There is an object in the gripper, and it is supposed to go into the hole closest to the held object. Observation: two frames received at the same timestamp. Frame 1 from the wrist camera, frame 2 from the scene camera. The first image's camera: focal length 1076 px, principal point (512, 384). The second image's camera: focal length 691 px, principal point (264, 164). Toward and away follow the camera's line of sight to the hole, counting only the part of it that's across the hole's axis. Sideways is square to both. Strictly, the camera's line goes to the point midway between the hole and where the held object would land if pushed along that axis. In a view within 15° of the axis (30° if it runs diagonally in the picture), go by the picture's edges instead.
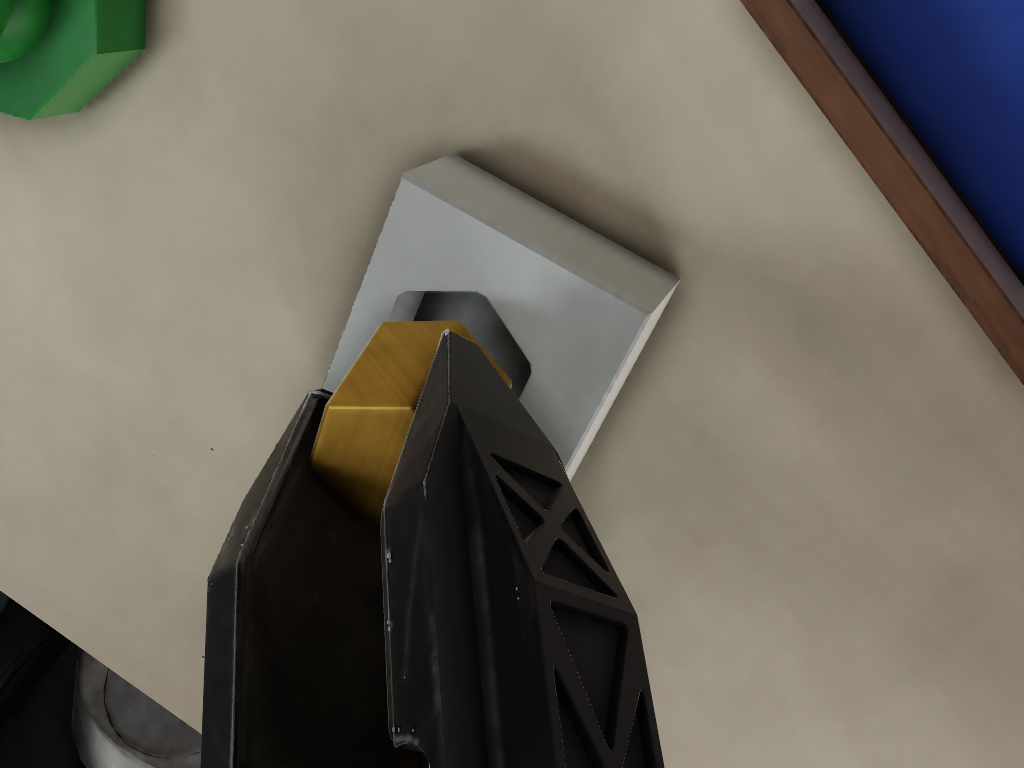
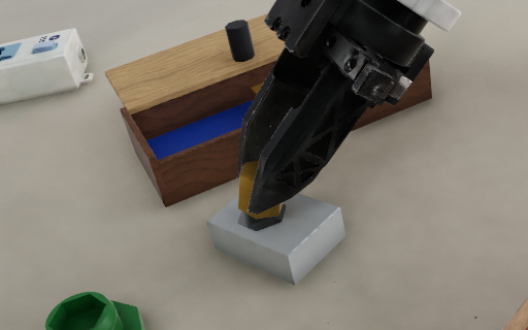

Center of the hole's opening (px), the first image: (449, 365)
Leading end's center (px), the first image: (436, 379)
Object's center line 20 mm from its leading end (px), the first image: (387, 469)
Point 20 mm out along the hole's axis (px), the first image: (387, 417)
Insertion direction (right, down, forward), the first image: [0.35, -0.34, 0.87]
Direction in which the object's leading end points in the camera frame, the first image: [0.26, -0.57, 0.78]
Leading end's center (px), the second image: (260, 206)
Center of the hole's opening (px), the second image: (262, 214)
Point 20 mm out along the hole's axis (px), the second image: (253, 180)
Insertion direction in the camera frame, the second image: [0.20, 0.82, 0.54]
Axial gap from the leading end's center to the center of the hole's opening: 5 mm
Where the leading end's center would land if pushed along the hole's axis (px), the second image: (262, 214)
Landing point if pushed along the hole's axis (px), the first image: (450, 367)

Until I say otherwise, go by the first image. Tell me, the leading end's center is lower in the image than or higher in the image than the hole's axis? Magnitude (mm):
0 mm

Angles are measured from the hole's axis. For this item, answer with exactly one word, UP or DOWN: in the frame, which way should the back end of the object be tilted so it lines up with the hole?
UP

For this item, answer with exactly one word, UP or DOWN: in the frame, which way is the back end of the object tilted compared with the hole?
DOWN
